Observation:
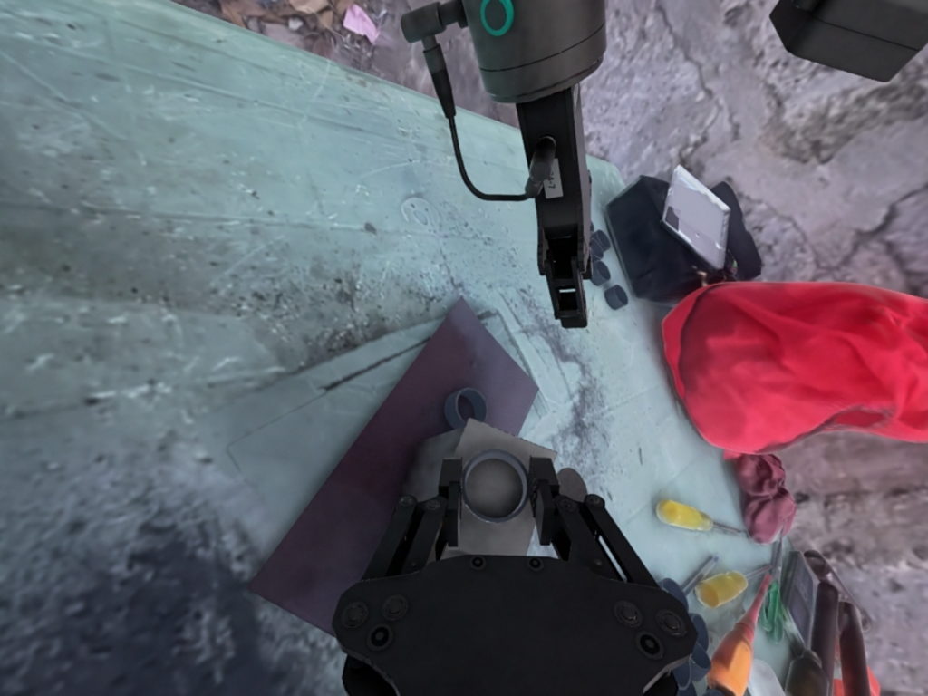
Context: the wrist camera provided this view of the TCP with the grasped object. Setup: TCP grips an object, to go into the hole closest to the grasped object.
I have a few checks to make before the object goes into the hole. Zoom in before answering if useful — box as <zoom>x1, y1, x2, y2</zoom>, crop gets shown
<zoom>430, 430, 580, 580</zoom>
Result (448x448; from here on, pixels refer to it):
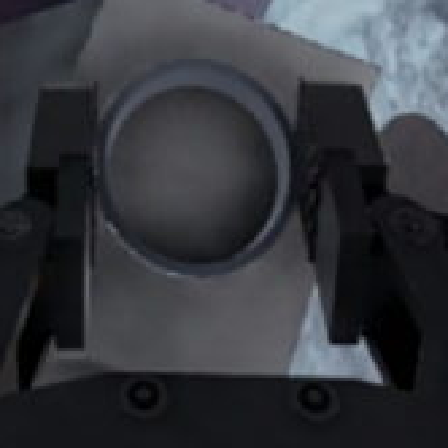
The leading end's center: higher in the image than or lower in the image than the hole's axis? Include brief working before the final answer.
Leading end at [192, 173], hole at [187, 160]
Gap along the axis ≈ 10.3 mm
Pushed straight in, it lands at [189, 179]
Its miss has a component of 19.1 px toward the bottom of the picture
Scale that way ≈ 6.49 px/mm
Offset = 19.1 / 6.49 = 2.9 mm
Answer: lower
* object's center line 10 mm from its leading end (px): [195, 166]
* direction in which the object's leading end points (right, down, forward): [0.03, 0.42, 0.91]
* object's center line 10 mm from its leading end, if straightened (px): [195, 166]
